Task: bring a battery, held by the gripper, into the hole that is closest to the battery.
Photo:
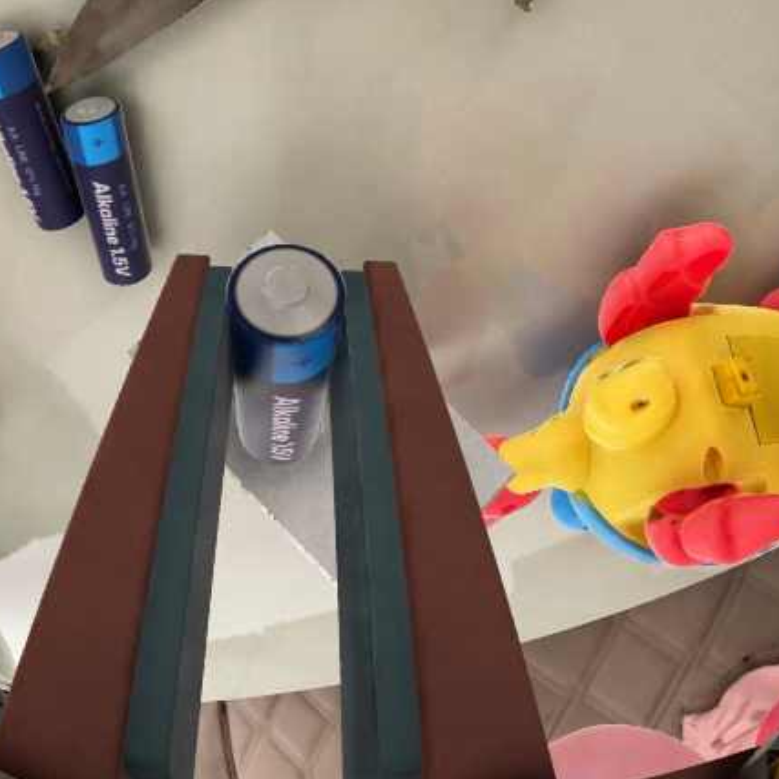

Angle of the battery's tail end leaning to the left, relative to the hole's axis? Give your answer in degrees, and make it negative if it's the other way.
-1.0
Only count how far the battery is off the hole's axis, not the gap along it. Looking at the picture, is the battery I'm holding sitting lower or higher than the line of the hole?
lower
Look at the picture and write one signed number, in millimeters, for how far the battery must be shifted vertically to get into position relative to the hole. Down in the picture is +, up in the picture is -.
-5.3 mm
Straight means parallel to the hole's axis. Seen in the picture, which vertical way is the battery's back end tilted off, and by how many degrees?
Up, 10.0°
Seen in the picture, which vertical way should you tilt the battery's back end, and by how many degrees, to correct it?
Down, 10.0°
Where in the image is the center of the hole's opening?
(281, 404)
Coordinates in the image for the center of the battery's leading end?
(277, 429)
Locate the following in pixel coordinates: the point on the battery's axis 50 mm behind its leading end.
(286, 285)
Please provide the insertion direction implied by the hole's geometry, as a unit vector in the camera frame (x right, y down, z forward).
[0.00, 0.36, 0.93]
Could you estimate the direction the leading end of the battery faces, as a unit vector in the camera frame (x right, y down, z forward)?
[-0.02, 0.52, 0.86]
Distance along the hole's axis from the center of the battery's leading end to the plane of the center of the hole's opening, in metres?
Unclear when looking along the axis: roughly 0.0000 to 0.0130 m. A look from the side would help.
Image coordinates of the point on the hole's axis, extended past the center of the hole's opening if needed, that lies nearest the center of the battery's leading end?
(282, 400)
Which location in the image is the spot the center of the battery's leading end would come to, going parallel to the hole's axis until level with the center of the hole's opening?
(277, 431)
